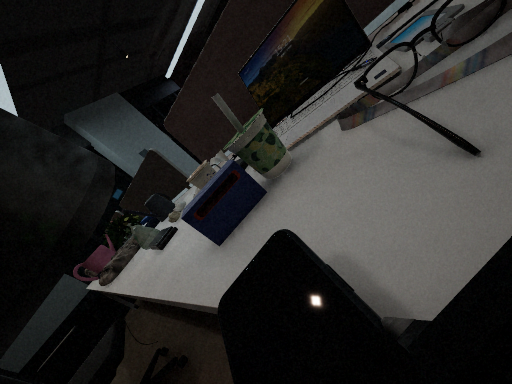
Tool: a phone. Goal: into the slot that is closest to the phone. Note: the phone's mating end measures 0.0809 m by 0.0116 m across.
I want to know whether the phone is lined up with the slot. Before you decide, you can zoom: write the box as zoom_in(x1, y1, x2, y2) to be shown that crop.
zoom_in(130, 84, 430, 384)
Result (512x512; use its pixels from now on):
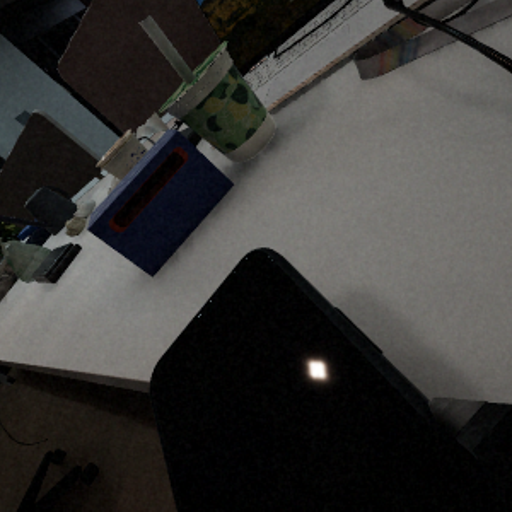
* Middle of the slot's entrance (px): (149, 190)
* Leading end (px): (206, 310)
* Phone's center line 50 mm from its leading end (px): (266, 422)
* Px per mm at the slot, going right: 1.1
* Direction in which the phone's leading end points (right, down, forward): [-0.39, -0.37, 0.84]

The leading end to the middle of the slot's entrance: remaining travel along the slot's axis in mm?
Unclear from nearly end-on: about 145 to 176 mm. A look from the side would help.
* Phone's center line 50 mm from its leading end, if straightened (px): (251, 401)
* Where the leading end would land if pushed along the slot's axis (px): (158, 212)
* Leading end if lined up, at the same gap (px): (189, 267)

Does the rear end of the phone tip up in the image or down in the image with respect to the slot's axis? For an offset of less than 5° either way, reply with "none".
Down

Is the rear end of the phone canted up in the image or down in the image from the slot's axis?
Down

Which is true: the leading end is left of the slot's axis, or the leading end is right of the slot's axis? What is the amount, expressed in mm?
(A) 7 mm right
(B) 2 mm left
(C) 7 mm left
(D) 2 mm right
A

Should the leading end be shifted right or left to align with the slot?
Left

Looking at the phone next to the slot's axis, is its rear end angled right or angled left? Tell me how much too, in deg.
Right, 7°

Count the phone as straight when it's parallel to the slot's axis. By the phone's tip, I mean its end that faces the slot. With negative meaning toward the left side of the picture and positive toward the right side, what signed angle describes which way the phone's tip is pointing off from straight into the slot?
-7°

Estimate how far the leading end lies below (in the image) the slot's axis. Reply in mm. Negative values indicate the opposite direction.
+21

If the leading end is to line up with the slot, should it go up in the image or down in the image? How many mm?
Up, 21 mm

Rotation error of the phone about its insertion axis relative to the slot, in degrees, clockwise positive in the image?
-6
